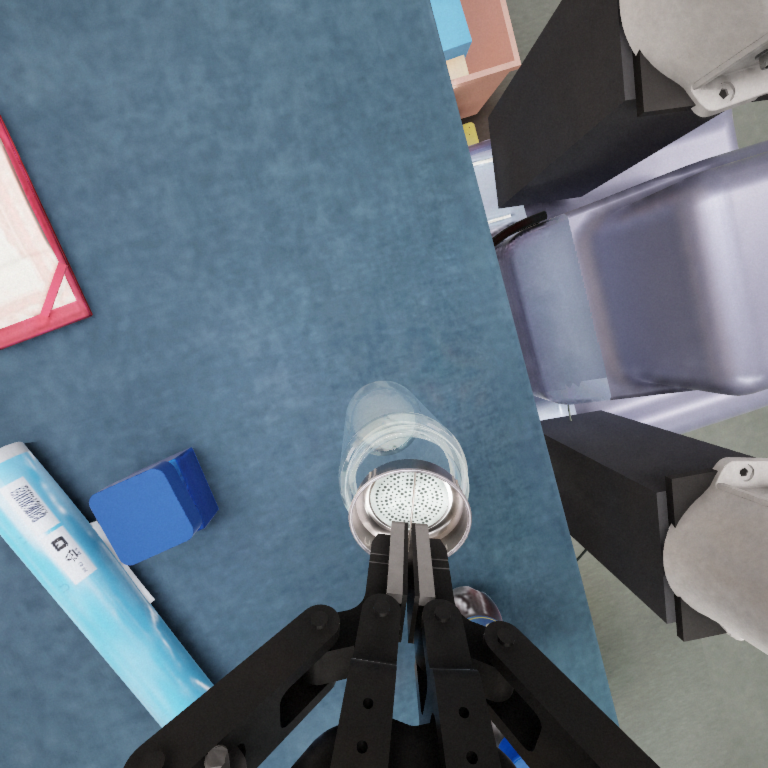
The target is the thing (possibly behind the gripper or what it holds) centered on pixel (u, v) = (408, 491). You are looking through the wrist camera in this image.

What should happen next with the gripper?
Tilt the held object's back end 11 degrees right and 14 degrees toward the camera, pivoting on its leading end. Then push it straight in.

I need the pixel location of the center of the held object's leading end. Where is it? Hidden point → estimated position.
(409, 498)

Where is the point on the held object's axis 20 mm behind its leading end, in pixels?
(409, 529)

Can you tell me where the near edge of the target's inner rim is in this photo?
(390, 440)

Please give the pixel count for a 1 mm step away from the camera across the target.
2.0

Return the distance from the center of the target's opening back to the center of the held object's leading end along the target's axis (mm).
9.1 mm

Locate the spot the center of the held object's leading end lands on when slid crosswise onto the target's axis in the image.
(411, 498)

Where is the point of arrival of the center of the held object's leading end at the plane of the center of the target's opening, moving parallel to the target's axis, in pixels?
(406, 491)
